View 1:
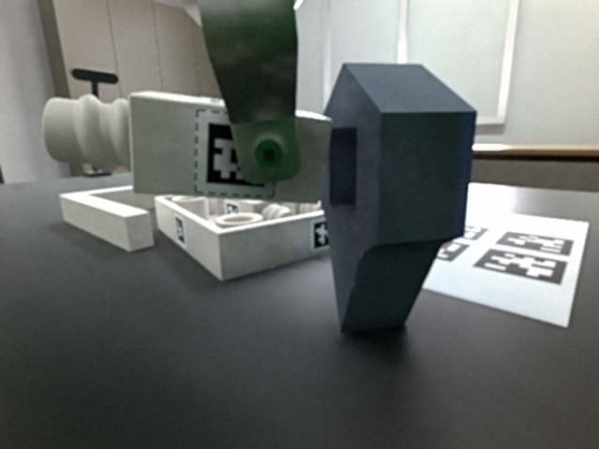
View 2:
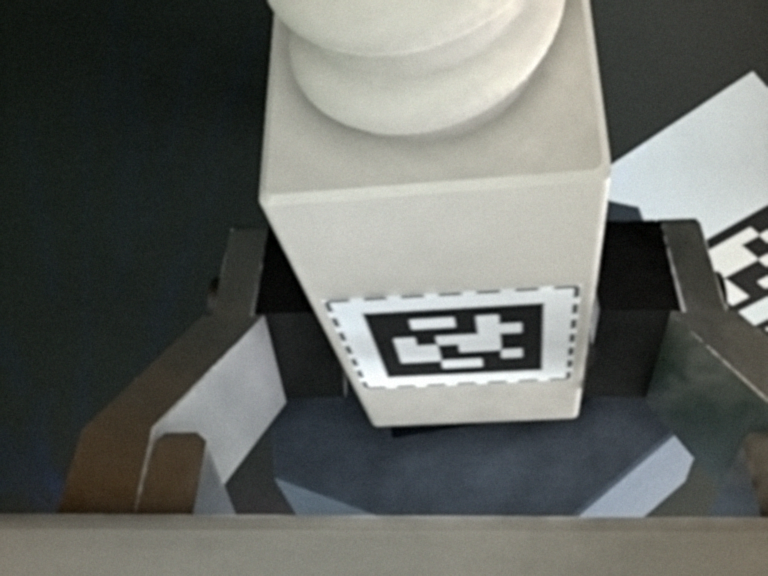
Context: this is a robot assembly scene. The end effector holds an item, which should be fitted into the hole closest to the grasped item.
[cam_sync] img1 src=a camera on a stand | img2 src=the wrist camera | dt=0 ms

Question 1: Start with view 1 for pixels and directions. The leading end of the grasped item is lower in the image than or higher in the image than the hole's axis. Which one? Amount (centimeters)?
Higher, 0.62 cm
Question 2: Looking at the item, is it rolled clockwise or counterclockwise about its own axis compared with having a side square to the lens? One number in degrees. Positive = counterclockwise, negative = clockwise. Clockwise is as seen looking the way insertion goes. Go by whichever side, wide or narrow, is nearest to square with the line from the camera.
-9.7
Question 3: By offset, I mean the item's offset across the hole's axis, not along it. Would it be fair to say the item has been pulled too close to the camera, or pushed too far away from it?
pulled
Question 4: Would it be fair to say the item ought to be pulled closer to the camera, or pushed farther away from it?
pushed
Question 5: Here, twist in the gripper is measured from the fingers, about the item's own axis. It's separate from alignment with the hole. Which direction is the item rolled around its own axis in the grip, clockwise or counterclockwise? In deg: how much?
Counterclockwise, 0.8 deg
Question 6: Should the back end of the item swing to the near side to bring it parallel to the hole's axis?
No
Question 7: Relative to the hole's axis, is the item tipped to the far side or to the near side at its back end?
Near side
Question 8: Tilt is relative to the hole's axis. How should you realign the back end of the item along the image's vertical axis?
Tilt it down
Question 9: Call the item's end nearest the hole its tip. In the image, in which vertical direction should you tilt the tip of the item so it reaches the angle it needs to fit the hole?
Up
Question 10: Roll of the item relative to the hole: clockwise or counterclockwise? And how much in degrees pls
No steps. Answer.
Clockwise, 8.4 deg
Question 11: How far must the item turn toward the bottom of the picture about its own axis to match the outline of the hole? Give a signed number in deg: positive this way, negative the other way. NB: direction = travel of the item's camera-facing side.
-8.4
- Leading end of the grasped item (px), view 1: [315, 156]
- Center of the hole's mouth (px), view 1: [341, 171]
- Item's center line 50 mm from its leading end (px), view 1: [178, 142]
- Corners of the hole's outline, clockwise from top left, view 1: [329, 128], [357, 125], [355, 222], [329, 205]
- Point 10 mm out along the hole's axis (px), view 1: [316, 172]
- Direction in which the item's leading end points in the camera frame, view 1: [0.97, 0.05, 0.25]
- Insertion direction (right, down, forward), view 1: [0.98, -0.07, 0.19]
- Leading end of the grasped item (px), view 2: [469, 329]
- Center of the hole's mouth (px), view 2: [468, 331]
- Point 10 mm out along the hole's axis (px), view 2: [465, 298]
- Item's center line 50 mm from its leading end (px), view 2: [439, 133]
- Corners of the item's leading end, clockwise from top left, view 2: [374, 251], [560, 238], [578, 419], [372, 427]
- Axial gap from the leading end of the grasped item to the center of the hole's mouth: 1.06 cm
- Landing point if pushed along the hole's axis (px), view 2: [473, 363]
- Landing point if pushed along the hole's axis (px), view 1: [341, 155]
